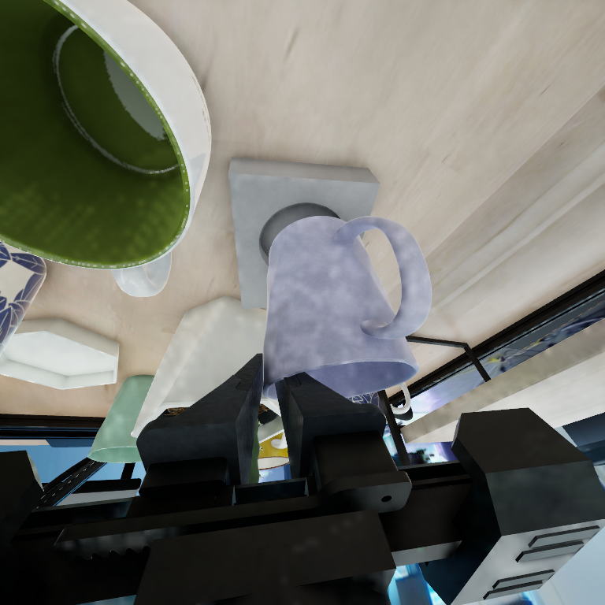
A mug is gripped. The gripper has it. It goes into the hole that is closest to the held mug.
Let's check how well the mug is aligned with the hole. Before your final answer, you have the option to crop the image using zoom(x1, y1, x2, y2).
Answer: zoom(210, 140, 490, 420)
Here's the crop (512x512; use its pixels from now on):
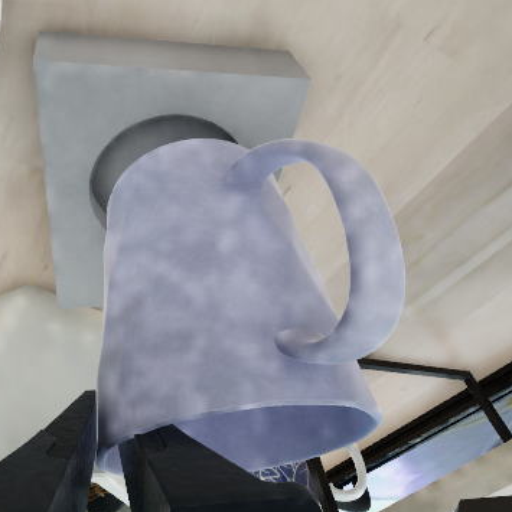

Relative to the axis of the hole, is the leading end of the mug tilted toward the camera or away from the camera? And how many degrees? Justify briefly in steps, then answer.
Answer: If it were straight, the mug would be seen about 37° from end-on
It's seen about 48° from end-on
Its tail end leans 48 - 37 = 11° away from the camera, so its leading end points toward the camera
So: Toward, 11°

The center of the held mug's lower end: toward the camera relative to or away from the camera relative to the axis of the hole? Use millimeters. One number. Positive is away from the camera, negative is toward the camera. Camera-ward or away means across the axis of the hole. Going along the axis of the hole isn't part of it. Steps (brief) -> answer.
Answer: Leading end at (191,204), hole at (170,192)
Gap along the axis ≈ 16.9 mm
Pushed straight in, it lands at (185,182)
Its miss has a component of 6.2 px toward the camera
Scale that way ≈ 1.88 px/mm
Offset = 6.2 / 1.88 = 3.3 mm
So: -3.3

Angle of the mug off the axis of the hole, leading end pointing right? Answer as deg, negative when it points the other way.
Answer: 3

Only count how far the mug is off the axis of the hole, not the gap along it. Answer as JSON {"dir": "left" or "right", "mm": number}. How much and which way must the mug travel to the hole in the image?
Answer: {"dir": "left", "mm": 7.6}

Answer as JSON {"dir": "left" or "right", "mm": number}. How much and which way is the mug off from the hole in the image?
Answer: {"dir": "right", "mm": 7.6}
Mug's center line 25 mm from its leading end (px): (200,252)
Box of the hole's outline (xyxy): [89, 114, 249, 252]
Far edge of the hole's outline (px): (184,250)
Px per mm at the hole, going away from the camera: 1.9
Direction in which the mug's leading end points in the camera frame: [-0.11, -0.85, 0.52]
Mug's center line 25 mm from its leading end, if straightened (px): (201,244)
